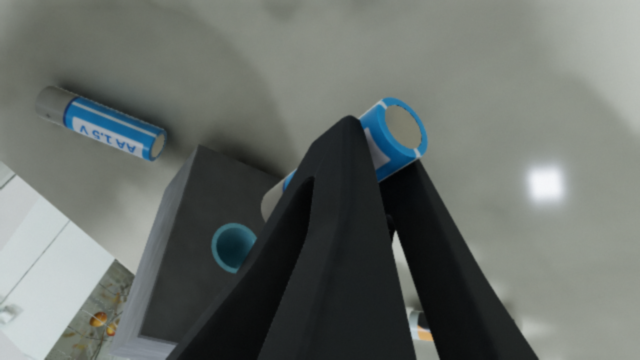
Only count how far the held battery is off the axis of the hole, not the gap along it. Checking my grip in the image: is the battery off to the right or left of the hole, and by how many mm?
Left, 2.0 mm
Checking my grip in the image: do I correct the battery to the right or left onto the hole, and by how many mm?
Right, 2.0 mm
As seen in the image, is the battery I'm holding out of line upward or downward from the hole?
downward
